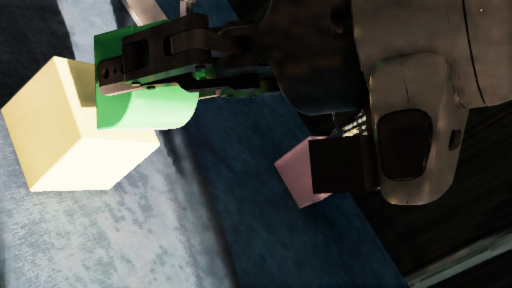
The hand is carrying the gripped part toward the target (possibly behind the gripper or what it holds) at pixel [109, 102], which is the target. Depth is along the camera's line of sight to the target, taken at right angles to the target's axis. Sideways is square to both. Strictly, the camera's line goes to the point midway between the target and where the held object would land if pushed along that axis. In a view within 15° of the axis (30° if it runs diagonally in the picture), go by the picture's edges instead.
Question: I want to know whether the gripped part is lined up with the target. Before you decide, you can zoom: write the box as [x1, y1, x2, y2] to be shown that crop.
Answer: [0, 10, 250, 260]
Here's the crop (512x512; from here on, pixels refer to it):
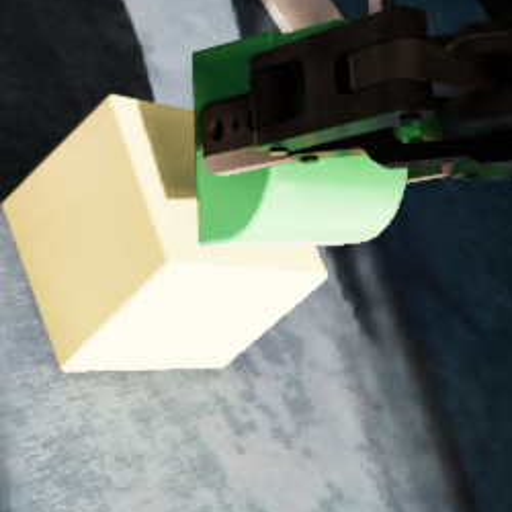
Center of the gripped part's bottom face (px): [268, 155]
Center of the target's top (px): [223, 188]
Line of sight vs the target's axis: 54.6°
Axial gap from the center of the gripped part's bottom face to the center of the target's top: 24.5 mm
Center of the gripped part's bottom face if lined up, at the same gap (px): [266, 148]
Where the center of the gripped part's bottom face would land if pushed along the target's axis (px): [225, 195]

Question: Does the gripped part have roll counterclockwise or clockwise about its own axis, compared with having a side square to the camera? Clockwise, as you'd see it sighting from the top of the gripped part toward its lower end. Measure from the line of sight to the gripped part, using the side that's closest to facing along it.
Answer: Clockwise

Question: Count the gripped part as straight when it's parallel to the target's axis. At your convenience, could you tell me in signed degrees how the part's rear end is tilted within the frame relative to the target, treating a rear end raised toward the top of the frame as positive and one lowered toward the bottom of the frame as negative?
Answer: -22.2°

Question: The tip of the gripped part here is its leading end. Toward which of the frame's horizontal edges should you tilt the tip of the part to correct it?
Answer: Toward the bottom edge

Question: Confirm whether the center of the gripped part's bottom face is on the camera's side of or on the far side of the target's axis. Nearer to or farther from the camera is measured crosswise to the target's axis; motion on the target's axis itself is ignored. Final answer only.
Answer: Camera's side

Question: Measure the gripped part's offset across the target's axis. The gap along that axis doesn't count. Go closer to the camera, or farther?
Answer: Farther.

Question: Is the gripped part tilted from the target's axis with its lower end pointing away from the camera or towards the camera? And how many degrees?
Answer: 17.2° away

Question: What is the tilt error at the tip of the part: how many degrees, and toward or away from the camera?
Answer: 17.2° away from the camera

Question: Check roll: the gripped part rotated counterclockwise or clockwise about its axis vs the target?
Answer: Counterclockwise
